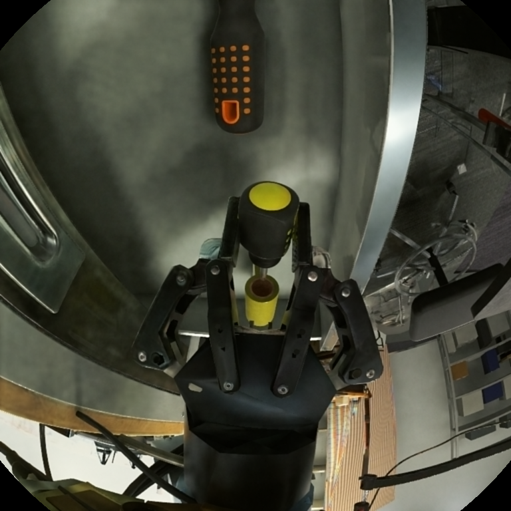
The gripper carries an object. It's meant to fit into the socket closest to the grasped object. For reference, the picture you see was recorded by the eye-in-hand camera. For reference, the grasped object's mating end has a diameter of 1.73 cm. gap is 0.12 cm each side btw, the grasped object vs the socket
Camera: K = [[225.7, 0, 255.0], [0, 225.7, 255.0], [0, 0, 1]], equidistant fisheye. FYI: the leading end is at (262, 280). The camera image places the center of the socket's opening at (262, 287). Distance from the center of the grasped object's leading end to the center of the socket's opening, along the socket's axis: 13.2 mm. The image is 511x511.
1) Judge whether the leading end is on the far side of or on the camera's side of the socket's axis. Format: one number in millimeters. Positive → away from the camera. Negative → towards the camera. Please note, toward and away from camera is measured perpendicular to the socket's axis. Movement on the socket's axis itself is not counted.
0
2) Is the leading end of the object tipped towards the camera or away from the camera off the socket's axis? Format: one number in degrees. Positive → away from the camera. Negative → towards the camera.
8
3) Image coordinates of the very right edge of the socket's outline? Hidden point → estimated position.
(272, 288)
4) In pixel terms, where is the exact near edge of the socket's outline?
(261, 296)
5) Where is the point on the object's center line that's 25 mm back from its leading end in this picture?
(264, 266)
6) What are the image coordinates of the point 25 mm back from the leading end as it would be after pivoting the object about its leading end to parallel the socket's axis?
(264, 262)
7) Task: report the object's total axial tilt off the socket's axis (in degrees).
8
